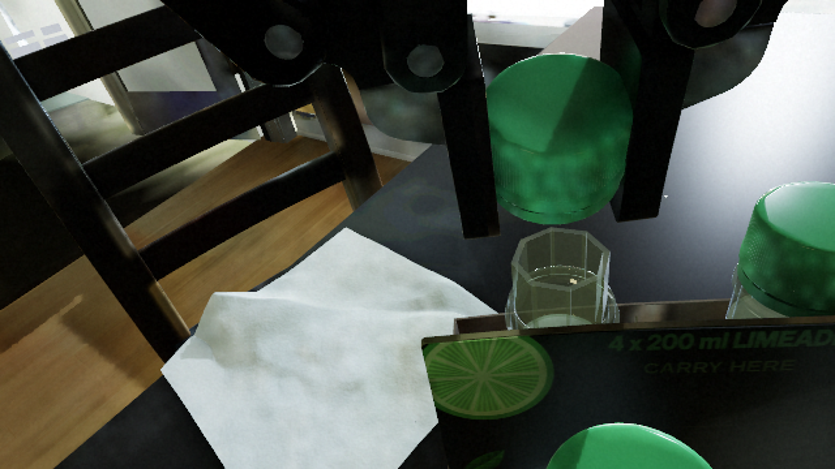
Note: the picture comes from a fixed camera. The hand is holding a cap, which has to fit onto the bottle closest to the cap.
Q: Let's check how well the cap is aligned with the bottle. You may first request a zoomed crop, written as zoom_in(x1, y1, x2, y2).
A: zoom_in(350, 0, 750, 400)
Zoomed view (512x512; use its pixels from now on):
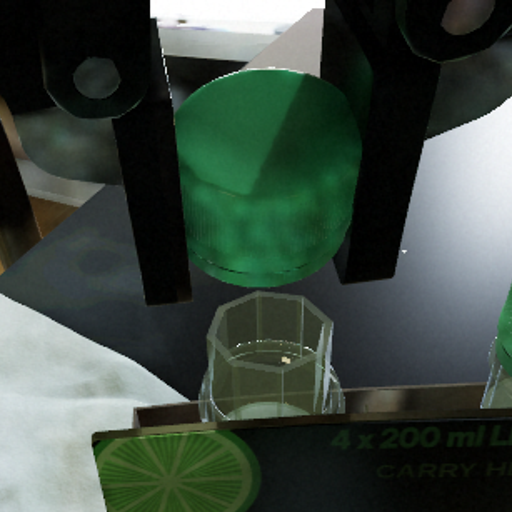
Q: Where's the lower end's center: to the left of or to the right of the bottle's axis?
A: Left
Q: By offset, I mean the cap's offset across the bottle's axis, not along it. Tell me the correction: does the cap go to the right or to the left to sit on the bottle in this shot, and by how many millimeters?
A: To the right, 1 millimeter
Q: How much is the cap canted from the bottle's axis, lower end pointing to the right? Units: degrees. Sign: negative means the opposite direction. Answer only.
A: -2
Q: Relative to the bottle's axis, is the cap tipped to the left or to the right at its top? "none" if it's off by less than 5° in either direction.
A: none
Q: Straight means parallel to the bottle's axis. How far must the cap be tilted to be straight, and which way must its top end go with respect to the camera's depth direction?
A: 17 degrees, top end away from the camera
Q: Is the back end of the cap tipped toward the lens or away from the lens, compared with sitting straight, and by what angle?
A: Toward the lens, 17°
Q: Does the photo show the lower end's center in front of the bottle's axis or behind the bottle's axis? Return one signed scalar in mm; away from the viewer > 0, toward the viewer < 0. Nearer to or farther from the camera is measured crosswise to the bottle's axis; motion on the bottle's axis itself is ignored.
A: 1
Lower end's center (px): [258, 219]
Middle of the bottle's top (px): [268, 329]
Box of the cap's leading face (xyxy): [175, 158, 346, 288]
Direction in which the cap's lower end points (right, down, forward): [0.18, 0.54, 0.82]
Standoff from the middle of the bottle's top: 21 mm
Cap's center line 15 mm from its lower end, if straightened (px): [257, 127]
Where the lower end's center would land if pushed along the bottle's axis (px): [261, 324]
